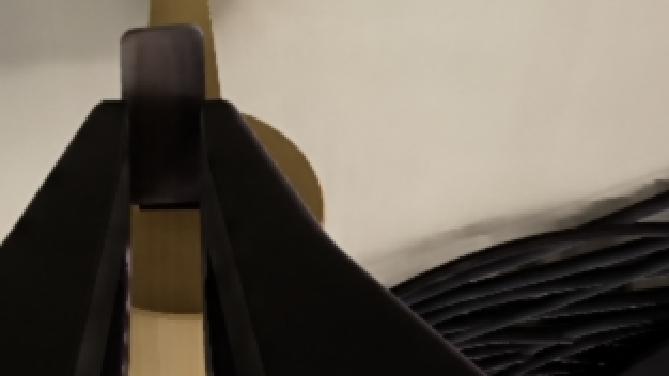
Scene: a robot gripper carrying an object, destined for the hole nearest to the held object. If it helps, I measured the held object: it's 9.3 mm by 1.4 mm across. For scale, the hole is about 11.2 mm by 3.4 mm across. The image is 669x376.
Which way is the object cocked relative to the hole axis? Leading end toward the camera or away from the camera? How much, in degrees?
toward, 17°
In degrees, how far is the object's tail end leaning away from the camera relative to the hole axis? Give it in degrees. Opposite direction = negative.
17
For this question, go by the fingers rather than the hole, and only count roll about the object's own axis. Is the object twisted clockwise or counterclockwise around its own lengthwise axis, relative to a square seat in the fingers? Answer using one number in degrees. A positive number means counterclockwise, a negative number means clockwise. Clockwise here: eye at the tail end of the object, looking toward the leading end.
2
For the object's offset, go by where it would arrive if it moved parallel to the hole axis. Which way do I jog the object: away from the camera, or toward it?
away
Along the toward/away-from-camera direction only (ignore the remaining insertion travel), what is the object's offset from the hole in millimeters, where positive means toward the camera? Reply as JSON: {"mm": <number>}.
{"mm": 9.3}
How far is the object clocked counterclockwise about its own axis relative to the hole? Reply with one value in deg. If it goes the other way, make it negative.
2
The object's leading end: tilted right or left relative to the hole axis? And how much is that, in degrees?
0°
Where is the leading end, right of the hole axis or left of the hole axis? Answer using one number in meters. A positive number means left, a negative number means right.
0.0022
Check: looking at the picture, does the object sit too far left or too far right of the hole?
Too far left
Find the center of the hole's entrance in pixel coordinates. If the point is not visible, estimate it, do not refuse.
(184, 198)
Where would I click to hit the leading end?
(165, 200)
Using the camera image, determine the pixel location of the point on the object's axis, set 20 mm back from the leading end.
(159, 28)
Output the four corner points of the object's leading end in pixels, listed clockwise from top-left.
(121, 198), (207, 194), (208, 201), (121, 205)
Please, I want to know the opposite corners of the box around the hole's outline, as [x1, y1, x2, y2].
[137, 187, 232, 210]
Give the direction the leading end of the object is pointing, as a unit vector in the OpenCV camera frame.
[0.03, 0.93, 0.36]
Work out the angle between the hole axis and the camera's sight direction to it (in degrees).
42°
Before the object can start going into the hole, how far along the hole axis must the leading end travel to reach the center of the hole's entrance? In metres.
0.0102 m
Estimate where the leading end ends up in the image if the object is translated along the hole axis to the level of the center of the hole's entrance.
(167, 261)
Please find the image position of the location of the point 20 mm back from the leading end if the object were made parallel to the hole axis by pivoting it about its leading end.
(159, 59)
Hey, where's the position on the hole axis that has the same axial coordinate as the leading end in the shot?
(183, 137)
